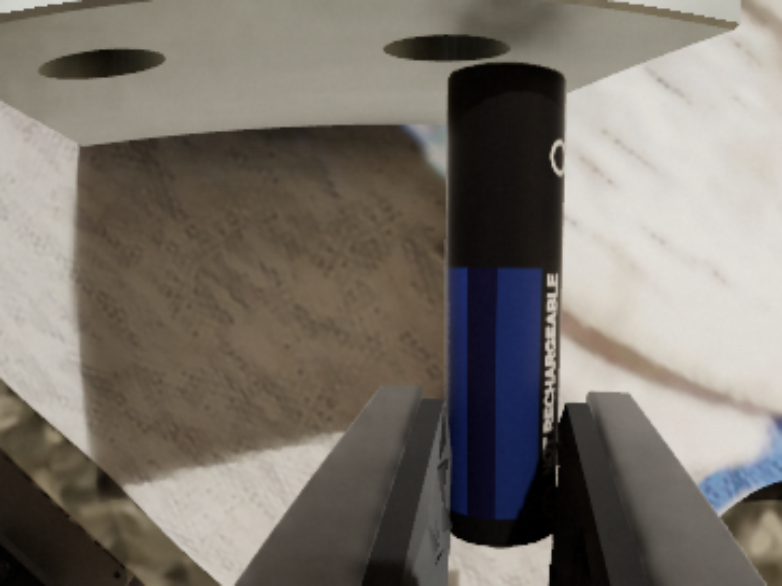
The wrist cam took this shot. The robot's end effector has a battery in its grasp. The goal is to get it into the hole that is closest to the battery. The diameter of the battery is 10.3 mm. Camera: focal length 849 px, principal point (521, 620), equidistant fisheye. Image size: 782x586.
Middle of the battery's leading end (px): (507, 70)
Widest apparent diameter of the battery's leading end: 119 px
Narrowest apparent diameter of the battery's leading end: 24 px
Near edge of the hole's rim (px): (444, 34)
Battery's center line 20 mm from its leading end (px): (503, 288)
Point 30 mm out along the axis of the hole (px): (445, 363)
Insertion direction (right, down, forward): [0.01, -0.90, -0.43]
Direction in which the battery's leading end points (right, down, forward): [0.02, -0.91, -0.42]
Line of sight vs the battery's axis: 78 degrees
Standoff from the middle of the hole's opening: 2.7 mm
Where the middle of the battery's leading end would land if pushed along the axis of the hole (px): (507, 41)
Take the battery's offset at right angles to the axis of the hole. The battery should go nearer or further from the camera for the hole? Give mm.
Further, 3.0 mm.
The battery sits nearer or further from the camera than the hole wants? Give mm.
Nearer, 3.0 mm.
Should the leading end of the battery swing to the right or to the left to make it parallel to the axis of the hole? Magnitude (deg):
0 degrees
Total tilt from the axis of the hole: 1 degree
